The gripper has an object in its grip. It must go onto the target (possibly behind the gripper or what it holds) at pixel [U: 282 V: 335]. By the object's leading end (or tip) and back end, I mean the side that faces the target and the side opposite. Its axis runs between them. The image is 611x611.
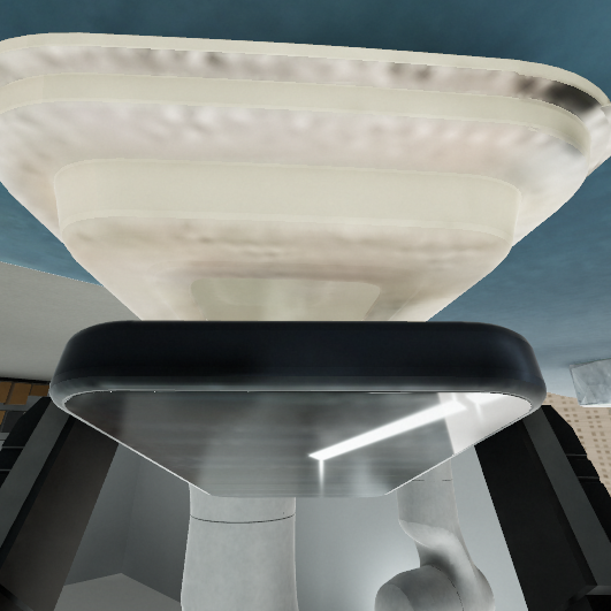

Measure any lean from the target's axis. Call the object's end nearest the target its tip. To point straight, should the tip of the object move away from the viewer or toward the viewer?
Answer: toward
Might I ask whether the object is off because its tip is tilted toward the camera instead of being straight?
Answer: No
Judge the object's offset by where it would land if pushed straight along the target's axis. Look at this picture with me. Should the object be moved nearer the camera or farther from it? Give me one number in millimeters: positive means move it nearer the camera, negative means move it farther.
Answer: +4.2 mm
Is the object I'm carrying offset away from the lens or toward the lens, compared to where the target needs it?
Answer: It's offset away from the lens.
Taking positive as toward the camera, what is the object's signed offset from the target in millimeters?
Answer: -4.2 mm
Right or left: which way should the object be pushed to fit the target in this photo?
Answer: It should be pushed to the left.
